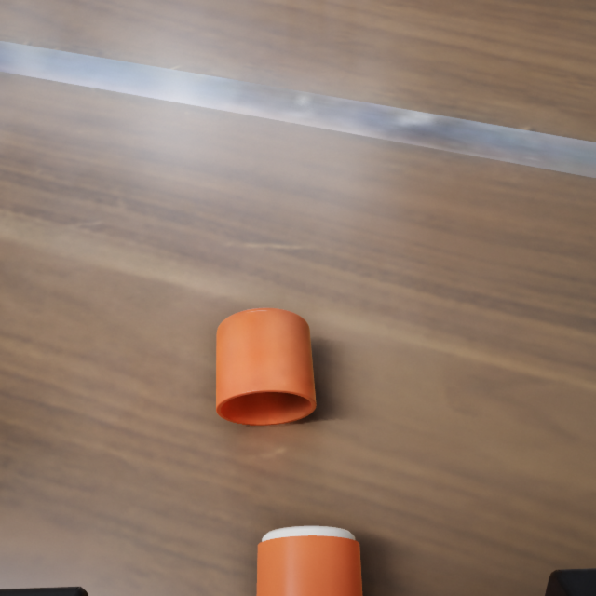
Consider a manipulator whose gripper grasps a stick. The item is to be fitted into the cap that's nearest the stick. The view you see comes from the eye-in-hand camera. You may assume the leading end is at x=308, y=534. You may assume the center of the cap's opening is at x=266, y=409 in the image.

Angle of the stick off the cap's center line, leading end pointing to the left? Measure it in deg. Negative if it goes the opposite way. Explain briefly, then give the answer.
Leading end at x=308, y=534
10 mm back along its center line: x=309, y=579
If it were straight, that would be at x=311, y=579
The difference has a component of 2.2 px to the left
At about 4.22 px/mm, that's 2.2 / 4.22 = 0.5 mm
Its rear end leans asin(0.5 / 10) = 3° that way, so its leading end points to the right
Final answer: -3

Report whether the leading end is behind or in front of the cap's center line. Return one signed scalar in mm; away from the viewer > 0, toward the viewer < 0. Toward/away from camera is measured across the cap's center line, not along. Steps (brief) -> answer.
Leading end at x=308, y=534, cap at x=266, y=409
Gap along the axis ≈ 33.2 mm
Pushed straight in, it lands at x=299, y=406
Its miss has a component of 1.2 px toward the viewer
Scale that way ≈ 1.28 px/mm
Offset = 1.2 / 1.28 = 0.9 mm
Final answer: -0.9

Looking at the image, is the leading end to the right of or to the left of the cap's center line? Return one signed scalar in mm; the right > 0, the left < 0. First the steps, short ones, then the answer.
Leading end at x=308, y=534, cap at x=266, y=409
Gap along the axis ≈ 33.2 mm
Pushed straight in, it lands at x=299, y=406
Its miss has a component of 33.5 px to the right
Scale that way ≈ 3.67 px/mm
Offset = 33.5 / 3.67 = 9.1 mm
Final answer: 9.1

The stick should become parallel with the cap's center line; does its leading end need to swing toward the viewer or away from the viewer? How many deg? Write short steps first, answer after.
If it were straight, the stick would be seen about 81° from end-on
It's seen about 79° from end-on
Its rear end leans 81 - 79 = 2° toward the viewer, so its leading end points away from the viewer
Final answer: 2 degrees toward
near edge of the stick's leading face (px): x=309, y=524
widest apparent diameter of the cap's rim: 92 px
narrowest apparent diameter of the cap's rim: 32 px
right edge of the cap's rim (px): x=312, y=406
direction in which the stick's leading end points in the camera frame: [-0.01, -0.85, 0.52]
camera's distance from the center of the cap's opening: 17.2 cm
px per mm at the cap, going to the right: 3.7
